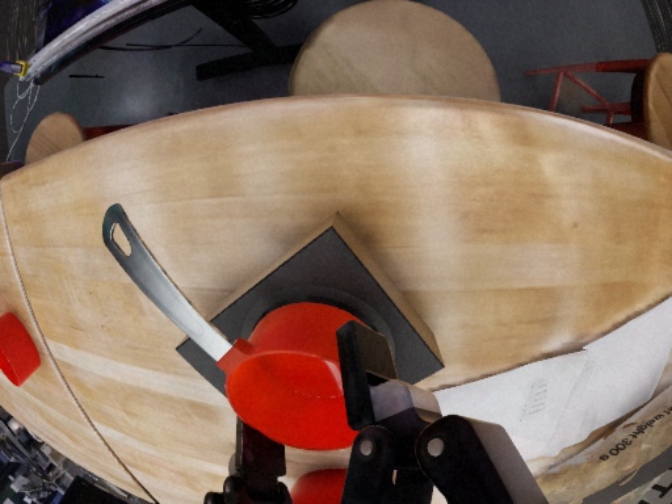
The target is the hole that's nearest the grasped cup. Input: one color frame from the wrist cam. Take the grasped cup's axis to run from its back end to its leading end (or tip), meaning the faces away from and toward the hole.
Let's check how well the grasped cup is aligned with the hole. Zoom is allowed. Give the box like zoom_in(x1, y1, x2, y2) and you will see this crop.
zoom_in(220, 210, 440, 430)
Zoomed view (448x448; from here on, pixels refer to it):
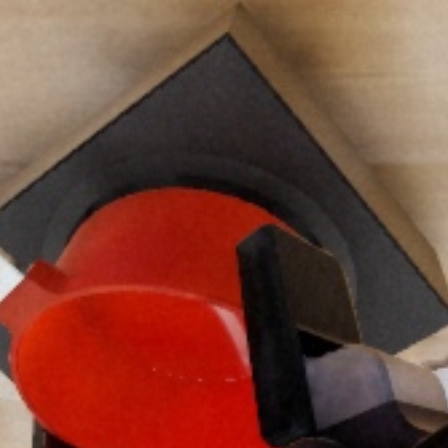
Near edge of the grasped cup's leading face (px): (218, 188)

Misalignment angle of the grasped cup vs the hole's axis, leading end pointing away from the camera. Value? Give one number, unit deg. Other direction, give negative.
-2.8
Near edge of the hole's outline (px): (220, 178)

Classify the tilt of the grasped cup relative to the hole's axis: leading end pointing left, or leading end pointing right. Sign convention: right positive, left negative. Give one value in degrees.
1.1
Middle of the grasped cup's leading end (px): (194, 295)

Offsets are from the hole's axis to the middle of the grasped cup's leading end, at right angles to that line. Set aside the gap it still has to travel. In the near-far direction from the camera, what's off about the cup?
It's too near the camera.
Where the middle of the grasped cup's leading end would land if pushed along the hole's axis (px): (197, 281)
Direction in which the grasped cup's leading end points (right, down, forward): [0.11, -0.37, 0.92]
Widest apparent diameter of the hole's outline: 275 px
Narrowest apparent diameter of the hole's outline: 208 px
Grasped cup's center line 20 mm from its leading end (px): (178, 359)
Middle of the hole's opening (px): (194, 295)
